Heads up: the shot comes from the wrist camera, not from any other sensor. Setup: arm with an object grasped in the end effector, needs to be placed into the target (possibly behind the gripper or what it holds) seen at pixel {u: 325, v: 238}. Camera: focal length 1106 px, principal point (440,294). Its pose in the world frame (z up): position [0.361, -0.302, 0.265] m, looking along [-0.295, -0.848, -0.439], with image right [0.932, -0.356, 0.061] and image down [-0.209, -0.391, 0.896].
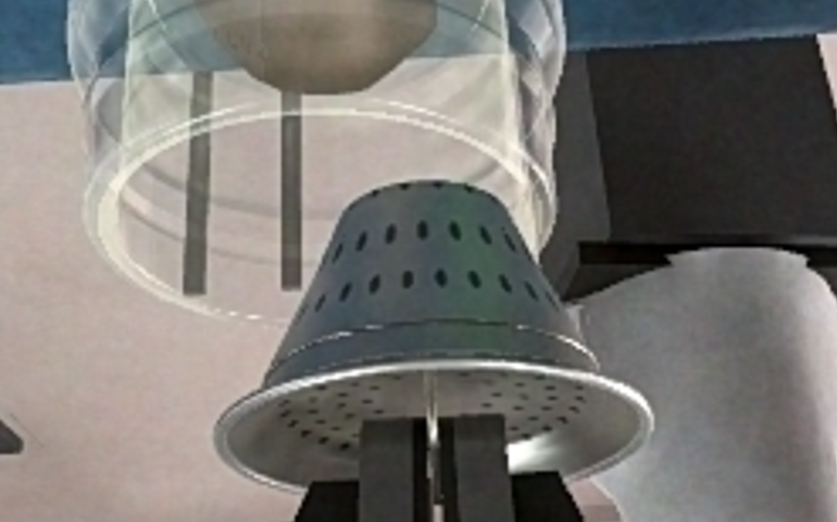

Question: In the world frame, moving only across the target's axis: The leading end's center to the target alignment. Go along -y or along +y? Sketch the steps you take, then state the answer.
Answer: Move right ≈ -11.8 mm, along [0.92, -0.39, 0.00]
Move farther from the camera ≈ 3.0 mm, along [-0.39, -0.92, 0.00]
y: -11.8 × -0.39 + 3.0 × -0.92 = 1.8 mm
Answer: +y
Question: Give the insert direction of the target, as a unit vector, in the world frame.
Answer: [0.00, 0.00, -1.00]
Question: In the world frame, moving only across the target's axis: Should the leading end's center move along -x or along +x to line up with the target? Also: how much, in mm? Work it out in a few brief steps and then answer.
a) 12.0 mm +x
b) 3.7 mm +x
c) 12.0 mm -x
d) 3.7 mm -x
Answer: Move right ≈ -11.8 mm, along [0.92, -0.39, 0.00]
Move farther from the camera ≈ 3.0 mm, along [-0.39, -0.92, 0.00]
x: -11.8 × 0.92 + 3.0 × -0.39 = -12.0 mm
Answer: c
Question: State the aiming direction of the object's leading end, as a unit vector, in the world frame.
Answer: [0.02, 0.00, -1.00]
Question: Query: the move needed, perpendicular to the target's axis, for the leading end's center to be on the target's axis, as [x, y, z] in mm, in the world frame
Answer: [-12.0, 1.8, 0.0]
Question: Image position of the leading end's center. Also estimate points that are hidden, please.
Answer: (424,224)
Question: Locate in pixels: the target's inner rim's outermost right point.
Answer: (529,230)
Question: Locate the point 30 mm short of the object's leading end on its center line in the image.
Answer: (435,472)
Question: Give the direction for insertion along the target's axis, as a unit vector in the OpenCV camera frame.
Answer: [-0.06, -0.90, 0.44]
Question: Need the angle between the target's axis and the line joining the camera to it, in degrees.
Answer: 61°
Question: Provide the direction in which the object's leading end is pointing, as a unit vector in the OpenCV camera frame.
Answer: [-0.05, -0.90, 0.44]
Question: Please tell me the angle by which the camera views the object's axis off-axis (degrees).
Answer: 61°
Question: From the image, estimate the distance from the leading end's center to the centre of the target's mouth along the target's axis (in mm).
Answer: 0.4 mm
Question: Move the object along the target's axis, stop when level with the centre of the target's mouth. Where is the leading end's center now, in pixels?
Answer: (424,222)
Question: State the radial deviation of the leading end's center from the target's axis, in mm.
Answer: 12.2 mm
